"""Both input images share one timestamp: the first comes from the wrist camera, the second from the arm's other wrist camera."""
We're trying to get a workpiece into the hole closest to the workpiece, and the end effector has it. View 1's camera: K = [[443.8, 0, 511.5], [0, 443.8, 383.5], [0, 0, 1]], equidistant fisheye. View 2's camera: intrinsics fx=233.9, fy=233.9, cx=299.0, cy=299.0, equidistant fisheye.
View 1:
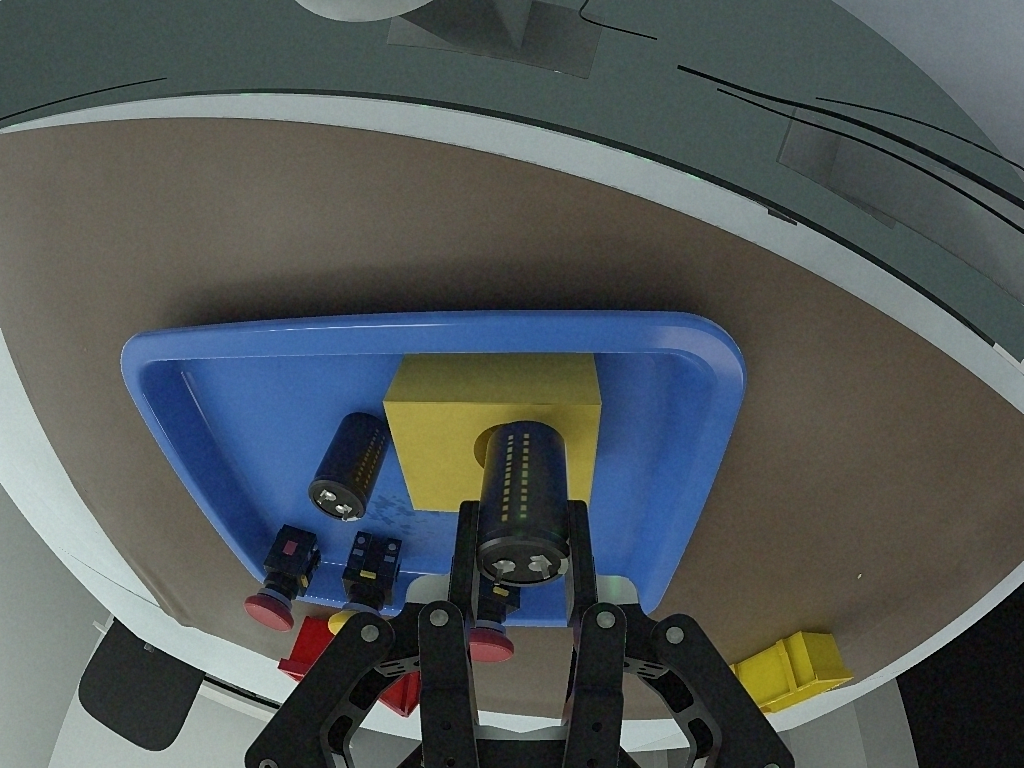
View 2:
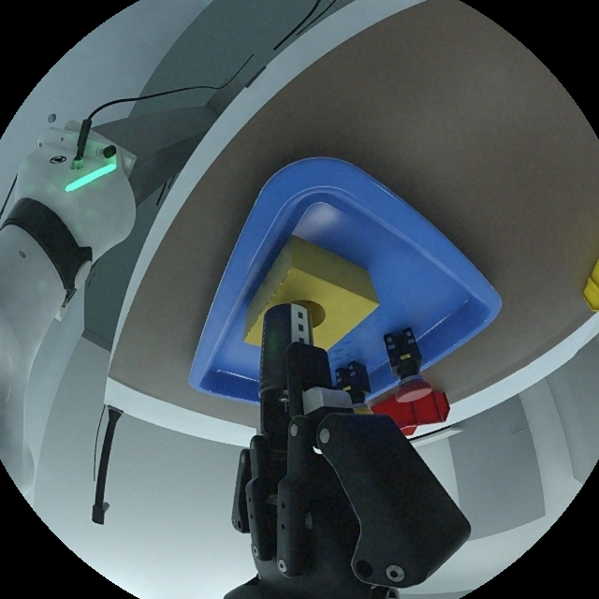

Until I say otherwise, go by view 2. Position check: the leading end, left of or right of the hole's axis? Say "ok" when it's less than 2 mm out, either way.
left

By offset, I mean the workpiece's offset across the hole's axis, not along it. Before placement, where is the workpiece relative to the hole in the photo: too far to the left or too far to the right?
It's too far to the left.

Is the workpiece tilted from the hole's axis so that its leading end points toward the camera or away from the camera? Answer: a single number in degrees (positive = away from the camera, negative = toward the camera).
0

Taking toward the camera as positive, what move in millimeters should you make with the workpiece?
-13 mm

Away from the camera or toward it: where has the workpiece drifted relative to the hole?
Toward it

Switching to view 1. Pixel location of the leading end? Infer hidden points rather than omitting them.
(526, 448)

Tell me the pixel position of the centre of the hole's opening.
(512, 453)

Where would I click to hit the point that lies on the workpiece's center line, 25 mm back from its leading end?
(524, 498)

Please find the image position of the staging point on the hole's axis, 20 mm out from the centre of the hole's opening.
(510, 488)

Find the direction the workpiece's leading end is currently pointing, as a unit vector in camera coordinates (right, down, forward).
[0.05, -0.59, 0.81]

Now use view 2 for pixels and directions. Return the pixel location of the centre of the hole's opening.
(301, 316)

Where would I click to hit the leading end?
(287, 318)

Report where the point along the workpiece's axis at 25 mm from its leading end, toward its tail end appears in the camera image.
(287, 352)

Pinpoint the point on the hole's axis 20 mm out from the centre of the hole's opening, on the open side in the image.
(302, 339)

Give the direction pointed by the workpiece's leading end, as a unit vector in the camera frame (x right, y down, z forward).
[-0.03, -0.72, 0.69]

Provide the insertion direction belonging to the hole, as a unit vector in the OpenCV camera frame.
[-0.03, -0.73, 0.69]

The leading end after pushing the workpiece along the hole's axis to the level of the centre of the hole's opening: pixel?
(287, 304)

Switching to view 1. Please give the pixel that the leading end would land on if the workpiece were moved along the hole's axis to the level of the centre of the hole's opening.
(527, 427)

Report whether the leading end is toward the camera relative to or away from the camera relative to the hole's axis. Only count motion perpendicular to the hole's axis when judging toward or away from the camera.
toward

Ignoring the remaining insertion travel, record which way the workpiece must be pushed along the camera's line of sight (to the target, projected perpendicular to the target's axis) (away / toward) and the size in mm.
Away, 15 mm
